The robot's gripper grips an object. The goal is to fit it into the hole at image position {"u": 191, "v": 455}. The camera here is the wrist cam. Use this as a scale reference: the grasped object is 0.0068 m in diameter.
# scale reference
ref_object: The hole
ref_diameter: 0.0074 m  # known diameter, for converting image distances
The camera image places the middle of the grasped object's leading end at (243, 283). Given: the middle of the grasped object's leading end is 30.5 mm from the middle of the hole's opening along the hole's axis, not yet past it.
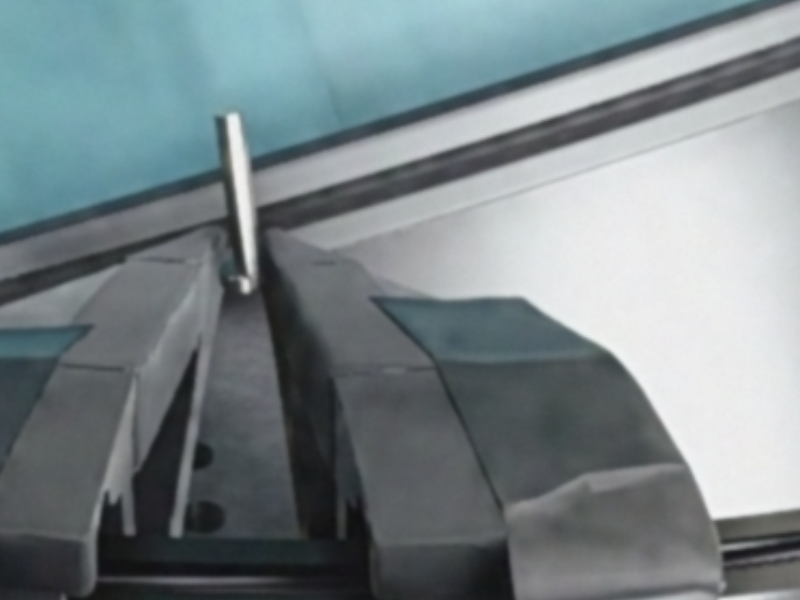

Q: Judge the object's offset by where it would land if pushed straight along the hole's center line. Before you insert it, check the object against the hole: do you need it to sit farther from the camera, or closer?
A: Closer

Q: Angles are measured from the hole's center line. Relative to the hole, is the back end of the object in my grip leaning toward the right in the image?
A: No

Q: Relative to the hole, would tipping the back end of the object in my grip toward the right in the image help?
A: Yes

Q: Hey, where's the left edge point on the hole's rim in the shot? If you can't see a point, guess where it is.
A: (168, 455)

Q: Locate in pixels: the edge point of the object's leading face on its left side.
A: (220, 285)

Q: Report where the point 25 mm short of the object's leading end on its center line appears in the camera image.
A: (221, 131)

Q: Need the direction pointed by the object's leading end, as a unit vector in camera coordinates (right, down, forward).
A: [0.10, 0.94, 0.33]

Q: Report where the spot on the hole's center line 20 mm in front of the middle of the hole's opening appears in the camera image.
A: (190, 354)

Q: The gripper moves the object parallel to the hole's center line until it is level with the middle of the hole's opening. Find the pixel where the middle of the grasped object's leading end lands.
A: (239, 441)

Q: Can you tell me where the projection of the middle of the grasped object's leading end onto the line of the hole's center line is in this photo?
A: (190, 295)

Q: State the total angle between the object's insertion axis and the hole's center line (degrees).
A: 8.1°
